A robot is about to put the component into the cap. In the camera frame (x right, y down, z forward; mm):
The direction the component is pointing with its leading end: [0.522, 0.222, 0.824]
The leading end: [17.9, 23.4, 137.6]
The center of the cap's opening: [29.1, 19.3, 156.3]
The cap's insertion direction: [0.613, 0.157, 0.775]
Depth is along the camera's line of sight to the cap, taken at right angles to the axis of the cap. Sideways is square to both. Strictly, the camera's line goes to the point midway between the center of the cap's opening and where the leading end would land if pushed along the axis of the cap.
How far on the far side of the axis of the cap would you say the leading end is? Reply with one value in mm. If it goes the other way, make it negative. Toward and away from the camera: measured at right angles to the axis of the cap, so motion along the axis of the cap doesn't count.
-2.7
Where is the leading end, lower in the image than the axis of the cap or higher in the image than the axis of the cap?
Lower
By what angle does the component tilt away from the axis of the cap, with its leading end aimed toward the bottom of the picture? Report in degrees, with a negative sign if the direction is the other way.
+4
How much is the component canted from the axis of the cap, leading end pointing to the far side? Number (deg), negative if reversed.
+6
